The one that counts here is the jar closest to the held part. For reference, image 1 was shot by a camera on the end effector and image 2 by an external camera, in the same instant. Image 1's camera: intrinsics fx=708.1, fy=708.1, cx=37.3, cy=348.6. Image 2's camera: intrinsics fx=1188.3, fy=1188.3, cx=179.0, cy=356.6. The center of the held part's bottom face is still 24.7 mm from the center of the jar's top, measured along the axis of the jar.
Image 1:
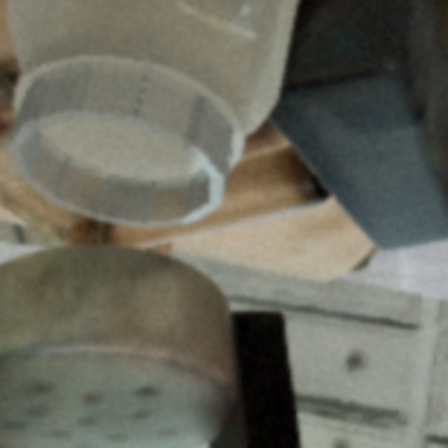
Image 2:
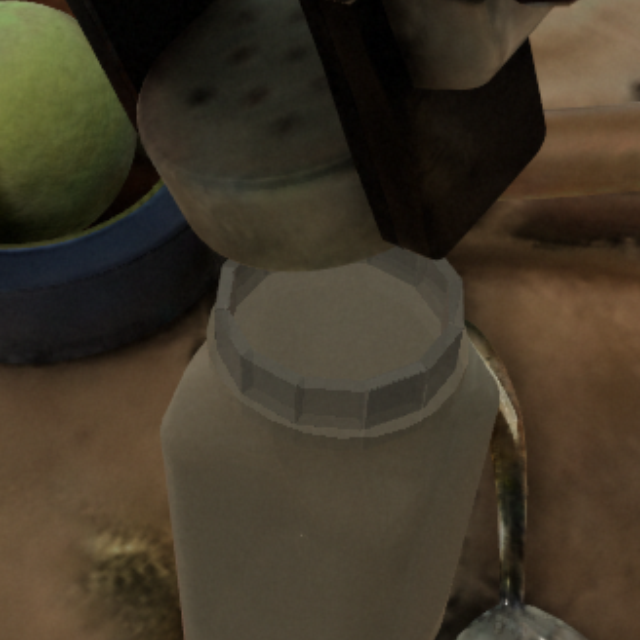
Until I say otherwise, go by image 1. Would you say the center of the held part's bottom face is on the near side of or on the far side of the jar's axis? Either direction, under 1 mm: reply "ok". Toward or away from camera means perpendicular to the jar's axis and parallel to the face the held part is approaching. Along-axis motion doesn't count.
ok

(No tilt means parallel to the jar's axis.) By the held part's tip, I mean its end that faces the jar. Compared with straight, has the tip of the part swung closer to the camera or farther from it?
farther

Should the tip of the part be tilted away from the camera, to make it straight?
No

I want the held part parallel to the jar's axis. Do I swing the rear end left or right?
Left

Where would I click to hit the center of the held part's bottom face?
(91,322)

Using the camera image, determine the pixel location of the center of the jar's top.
(114,177)

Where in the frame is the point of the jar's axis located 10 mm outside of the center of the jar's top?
(99,233)

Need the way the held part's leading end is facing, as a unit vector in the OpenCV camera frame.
[0.06, -0.86, 0.50]

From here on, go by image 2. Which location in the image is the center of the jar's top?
(339,294)

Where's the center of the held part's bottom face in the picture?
(333,152)

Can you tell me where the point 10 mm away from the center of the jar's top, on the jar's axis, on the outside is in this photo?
(343,243)

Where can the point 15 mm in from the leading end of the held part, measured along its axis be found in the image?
(296,63)

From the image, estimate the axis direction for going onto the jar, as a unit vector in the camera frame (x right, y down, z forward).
[0.05, 0.65, 0.76]

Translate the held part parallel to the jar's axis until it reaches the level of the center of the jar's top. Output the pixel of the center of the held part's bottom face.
(325,288)

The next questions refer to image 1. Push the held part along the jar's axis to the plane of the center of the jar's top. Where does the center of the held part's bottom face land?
(128,179)

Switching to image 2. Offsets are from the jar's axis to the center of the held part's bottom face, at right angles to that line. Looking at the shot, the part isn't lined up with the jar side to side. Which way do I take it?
Right
